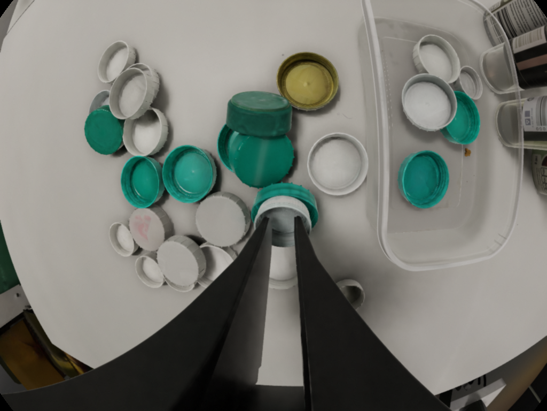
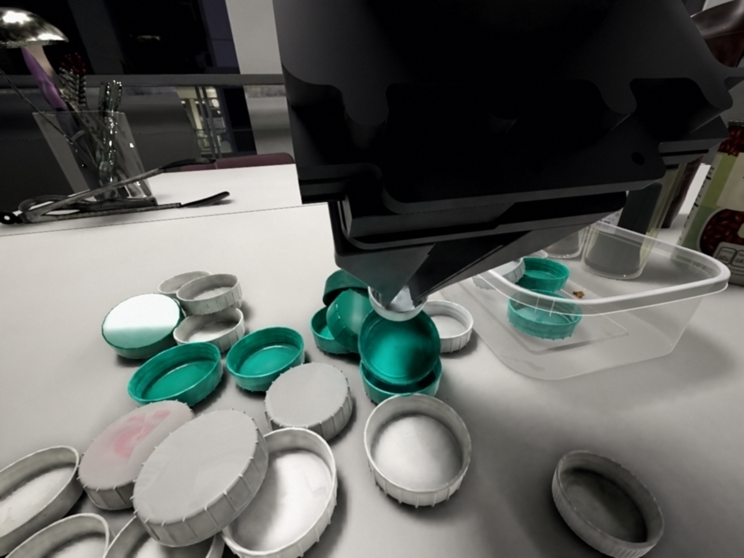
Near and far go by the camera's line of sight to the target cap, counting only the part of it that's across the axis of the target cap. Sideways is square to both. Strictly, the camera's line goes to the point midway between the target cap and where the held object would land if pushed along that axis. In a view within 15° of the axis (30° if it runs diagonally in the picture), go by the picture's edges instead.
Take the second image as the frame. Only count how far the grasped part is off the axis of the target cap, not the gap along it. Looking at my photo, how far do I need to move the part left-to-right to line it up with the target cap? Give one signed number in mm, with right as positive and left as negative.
+9.9 mm
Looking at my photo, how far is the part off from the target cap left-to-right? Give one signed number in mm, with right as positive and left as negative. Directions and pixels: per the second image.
-9.9 mm
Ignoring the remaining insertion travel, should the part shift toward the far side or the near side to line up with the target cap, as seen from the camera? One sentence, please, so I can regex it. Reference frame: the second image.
It should shift toward the near side.
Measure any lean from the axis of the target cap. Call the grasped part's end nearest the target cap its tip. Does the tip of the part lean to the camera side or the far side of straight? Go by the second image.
It leans to the camera side, by 8°.
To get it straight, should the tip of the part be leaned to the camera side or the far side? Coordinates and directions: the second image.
Lean it 8° to the far side.
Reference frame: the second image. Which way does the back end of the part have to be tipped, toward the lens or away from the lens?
Toward the lens
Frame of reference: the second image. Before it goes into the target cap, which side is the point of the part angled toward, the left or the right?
It's angled toward the right.
